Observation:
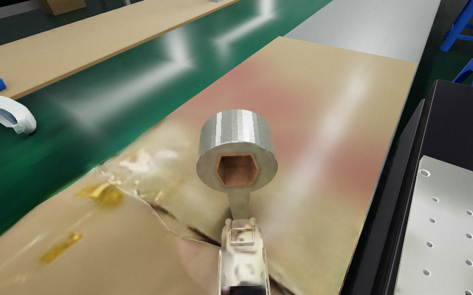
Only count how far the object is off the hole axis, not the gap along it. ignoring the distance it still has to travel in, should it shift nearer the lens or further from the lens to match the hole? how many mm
nearer the lens, 21.9 mm
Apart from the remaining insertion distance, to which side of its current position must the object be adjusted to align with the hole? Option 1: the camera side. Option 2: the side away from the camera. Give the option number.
1
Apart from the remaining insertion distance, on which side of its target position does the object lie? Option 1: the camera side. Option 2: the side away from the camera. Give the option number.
2
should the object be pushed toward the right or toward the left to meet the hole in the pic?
toward the left
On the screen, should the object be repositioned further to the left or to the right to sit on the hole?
It should be repositioned further to the left.
